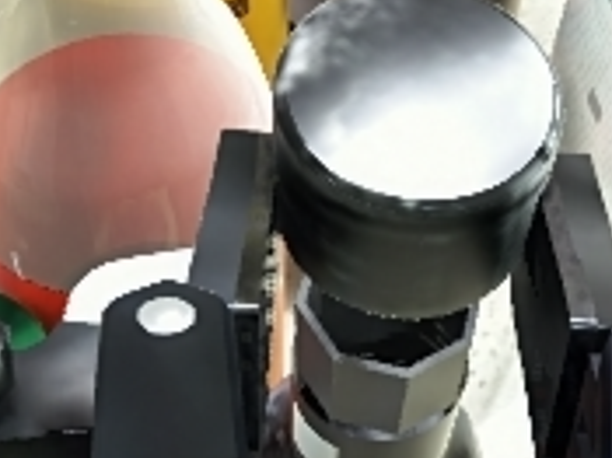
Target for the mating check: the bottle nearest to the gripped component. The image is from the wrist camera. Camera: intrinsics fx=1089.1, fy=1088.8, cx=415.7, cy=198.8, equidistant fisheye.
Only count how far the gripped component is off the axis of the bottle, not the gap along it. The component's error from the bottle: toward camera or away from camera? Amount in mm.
Toward camera, 1 mm.
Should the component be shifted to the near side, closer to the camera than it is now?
No
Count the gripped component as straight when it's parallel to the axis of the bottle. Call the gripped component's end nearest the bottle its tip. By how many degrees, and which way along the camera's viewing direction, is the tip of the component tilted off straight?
3° away from the camera
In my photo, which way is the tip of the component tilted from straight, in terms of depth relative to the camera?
Away from the camera
